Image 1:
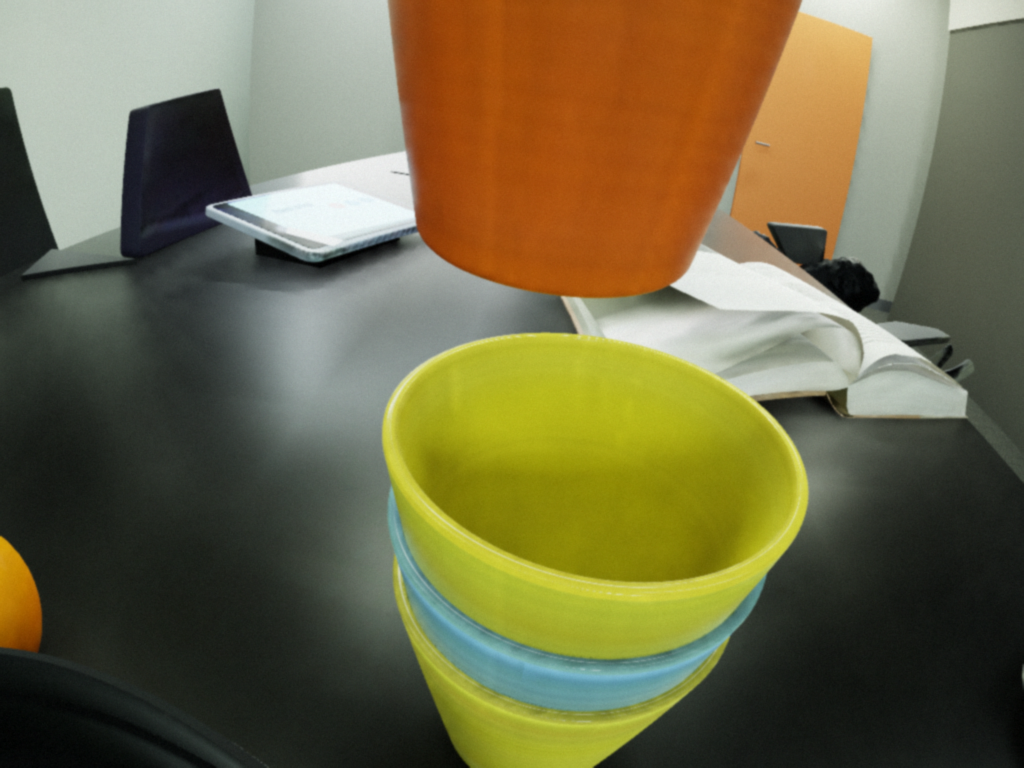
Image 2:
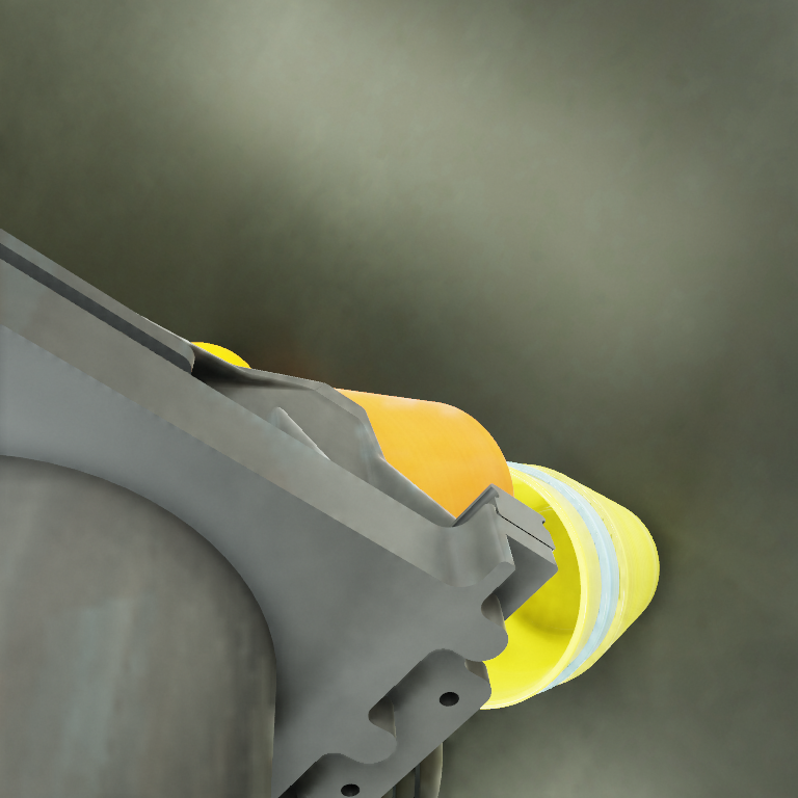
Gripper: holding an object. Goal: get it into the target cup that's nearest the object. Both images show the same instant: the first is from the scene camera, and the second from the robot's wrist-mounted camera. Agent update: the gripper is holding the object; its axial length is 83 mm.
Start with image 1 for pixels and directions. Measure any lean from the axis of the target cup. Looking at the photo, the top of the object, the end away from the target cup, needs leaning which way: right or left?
left
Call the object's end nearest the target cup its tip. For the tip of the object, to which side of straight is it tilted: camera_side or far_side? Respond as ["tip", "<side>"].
["tip", "far_side"]
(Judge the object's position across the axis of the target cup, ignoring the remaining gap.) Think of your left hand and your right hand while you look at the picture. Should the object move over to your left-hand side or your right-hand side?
It should move over to the right-hand side.
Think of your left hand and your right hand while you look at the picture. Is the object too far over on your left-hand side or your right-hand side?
It's too far over on the left-hand side.
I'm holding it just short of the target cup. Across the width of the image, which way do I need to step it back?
To the right.
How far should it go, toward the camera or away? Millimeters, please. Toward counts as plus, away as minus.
+23 mm
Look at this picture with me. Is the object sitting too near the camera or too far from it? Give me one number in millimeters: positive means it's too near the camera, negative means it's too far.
-23 mm
